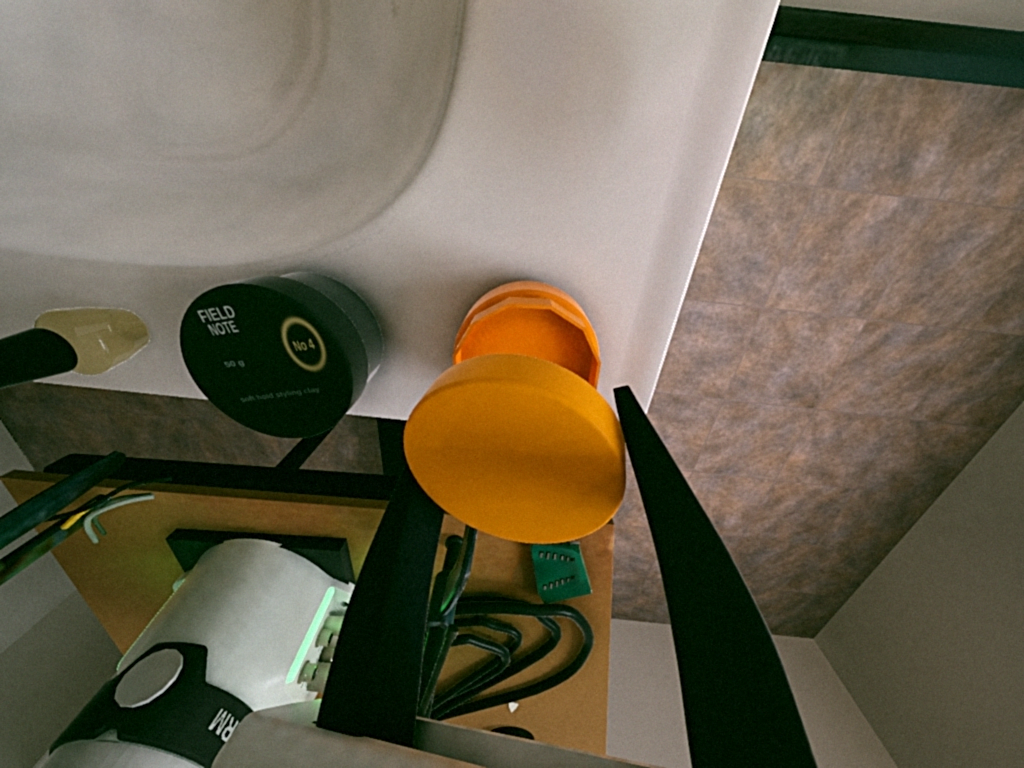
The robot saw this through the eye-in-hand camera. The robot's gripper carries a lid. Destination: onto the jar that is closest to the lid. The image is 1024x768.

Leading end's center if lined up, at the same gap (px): (525, 424)
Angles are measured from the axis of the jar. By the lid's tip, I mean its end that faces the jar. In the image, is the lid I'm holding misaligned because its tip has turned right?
Yes
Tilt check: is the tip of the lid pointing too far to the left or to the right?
right
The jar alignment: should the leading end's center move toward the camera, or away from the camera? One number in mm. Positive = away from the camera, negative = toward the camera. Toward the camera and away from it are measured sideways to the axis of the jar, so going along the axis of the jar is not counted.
-7.7
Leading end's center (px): (518, 441)
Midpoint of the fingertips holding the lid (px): (521, 414)
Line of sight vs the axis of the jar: 26°
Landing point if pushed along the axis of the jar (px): (520, 391)
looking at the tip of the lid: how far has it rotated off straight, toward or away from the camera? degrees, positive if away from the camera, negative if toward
-7°
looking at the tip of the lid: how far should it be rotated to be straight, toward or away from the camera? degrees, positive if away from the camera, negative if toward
+7°
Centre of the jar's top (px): (525, 376)
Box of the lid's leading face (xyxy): [423, 352, 624, 509]
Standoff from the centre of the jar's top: 38.0 mm
